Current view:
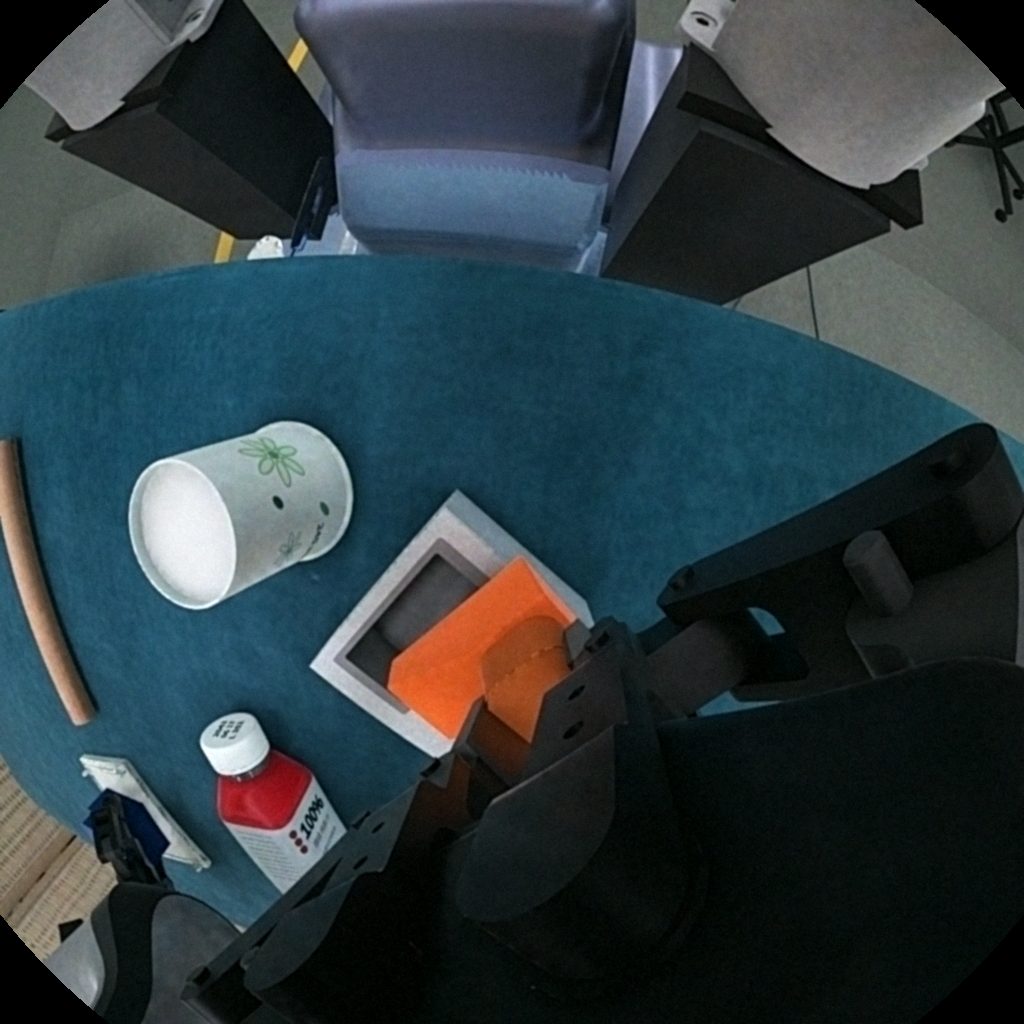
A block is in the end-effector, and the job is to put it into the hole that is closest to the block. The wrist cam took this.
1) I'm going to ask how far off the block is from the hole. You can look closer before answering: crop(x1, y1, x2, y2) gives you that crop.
crop(270, 360, 740, 830)
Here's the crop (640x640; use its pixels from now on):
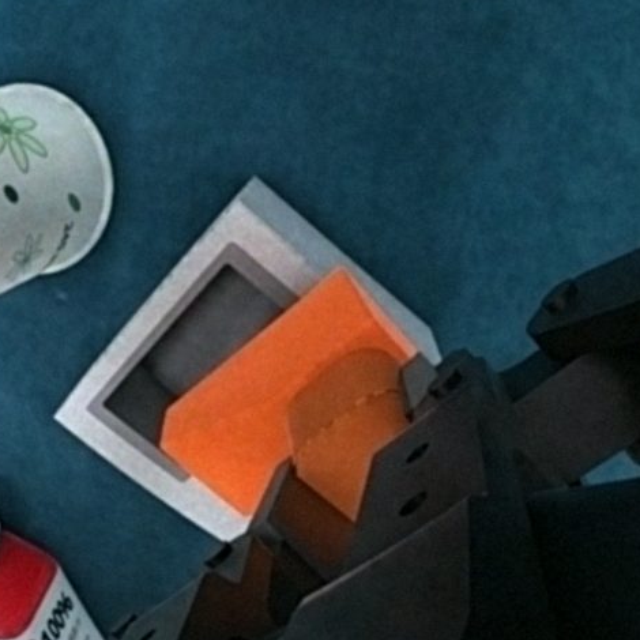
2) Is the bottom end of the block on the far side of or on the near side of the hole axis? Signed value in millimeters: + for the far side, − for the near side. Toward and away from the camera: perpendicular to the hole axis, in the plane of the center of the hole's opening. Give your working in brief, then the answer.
Leading end at (289, 381), hole at (203, 375)
Gap along the axis ≈ 14.8 mm
Pushed straight in, it lands at (292, 357)
Its miss has a component of 41.7 px to the near side
Scale that way ≈ 2.9 px/mm
Offset = 41.7 / 2.9 = 14.4 mm
Answer: -14.4
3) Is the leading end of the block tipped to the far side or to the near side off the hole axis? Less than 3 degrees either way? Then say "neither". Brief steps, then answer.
Leading end at (289, 381)
30 mm back along its center line: (300, 439)
If it were straight, that would be at (280, 443)
The difference has a component of 7.6 px to the near side
At about 3.53 px/mm, that's 7.6 / 3.53 = 2.2 mm
Its back end leans asin(2.2 / 30) = 4° that way, so its leading end points to the far side
Answer: Far side
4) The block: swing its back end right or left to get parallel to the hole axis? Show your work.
Leading end at (289, 381)
30 mm back along its center line: (300, 439)
If it were straight, that would be at (280, 443)
The difference has a component of 17.7 px right
At about 4.35 px/mm, that's 17.7 / 4.35 = 4.1 mm
Its back end leans asin(4.1 / 30) = 8° that way, so its leading end points left
Answer: Left
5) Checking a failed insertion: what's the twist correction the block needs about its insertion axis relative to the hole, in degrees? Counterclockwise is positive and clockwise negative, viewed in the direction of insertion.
8°
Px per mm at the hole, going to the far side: 2.8
